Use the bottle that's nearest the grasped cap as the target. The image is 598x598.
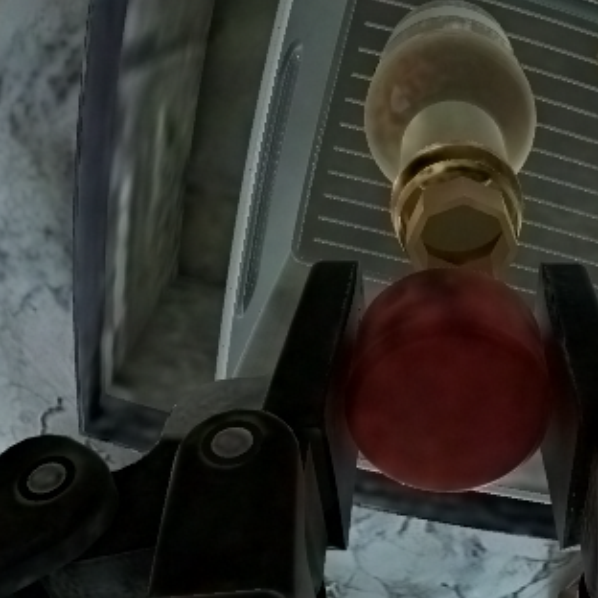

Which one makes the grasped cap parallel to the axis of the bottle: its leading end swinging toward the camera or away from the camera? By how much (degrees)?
Toward, 0.3 degrees

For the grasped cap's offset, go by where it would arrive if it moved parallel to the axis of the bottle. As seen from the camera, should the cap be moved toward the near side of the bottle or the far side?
far

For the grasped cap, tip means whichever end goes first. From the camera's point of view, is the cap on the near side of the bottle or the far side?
The near side.

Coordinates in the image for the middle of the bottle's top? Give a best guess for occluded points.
x=461, y=248

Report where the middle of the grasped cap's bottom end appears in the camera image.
x=448, y=352

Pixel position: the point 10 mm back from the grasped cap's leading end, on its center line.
x=450, y=398

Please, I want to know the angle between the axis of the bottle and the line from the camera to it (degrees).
25.0 degrees

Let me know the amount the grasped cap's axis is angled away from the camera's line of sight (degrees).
32.6 degrees

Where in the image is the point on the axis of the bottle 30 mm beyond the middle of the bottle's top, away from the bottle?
x=468, y=339

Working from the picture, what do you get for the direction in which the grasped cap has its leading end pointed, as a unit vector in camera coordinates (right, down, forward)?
[-0.06, -0.54, 0.84]

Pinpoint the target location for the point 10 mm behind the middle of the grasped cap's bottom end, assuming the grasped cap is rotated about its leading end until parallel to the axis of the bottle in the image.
x=450, y=398

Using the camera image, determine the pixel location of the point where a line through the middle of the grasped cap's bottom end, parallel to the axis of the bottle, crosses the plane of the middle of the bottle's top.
x=445, y=235

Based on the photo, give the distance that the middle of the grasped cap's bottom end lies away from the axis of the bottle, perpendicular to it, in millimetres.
4 mm
